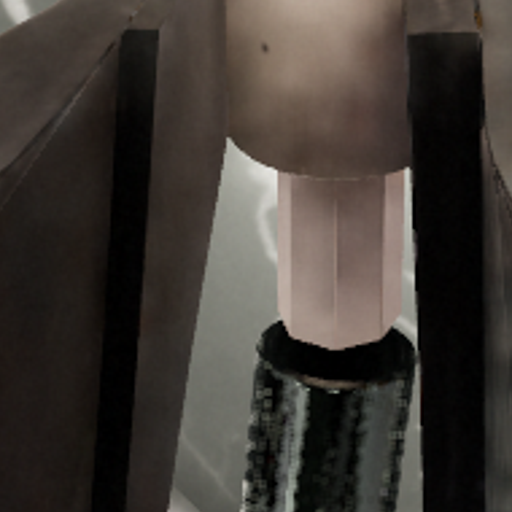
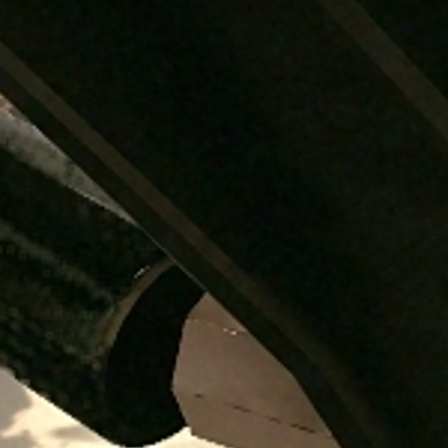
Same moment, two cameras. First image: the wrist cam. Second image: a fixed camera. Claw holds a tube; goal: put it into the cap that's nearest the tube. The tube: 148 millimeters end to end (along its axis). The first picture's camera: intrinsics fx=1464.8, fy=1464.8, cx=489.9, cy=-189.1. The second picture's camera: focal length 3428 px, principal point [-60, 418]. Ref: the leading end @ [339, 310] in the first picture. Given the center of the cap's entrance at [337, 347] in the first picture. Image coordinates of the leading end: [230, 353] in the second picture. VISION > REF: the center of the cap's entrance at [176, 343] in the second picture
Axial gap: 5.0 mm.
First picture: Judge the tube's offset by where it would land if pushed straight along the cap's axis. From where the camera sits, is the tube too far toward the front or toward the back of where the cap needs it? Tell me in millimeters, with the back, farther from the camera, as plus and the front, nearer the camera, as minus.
-1.6 mm

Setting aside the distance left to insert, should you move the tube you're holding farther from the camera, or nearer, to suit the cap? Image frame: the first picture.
Farther

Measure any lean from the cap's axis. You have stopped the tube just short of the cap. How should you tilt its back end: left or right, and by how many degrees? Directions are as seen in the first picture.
Right, 5°

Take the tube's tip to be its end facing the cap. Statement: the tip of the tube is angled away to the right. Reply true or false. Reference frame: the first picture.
true

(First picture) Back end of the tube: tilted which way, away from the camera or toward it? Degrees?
Toward the camera, 11°

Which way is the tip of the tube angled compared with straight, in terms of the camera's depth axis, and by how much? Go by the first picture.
Away from the camera, 11°
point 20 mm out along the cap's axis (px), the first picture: [358, 170]
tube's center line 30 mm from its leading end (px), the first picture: [342, 56]
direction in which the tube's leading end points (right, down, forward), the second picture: [-0.73, -0.25, 0.64]
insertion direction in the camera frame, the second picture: [-0.67, -0.44, 0.60]
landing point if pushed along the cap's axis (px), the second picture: [180, 323]
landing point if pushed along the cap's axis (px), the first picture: [334, 354]
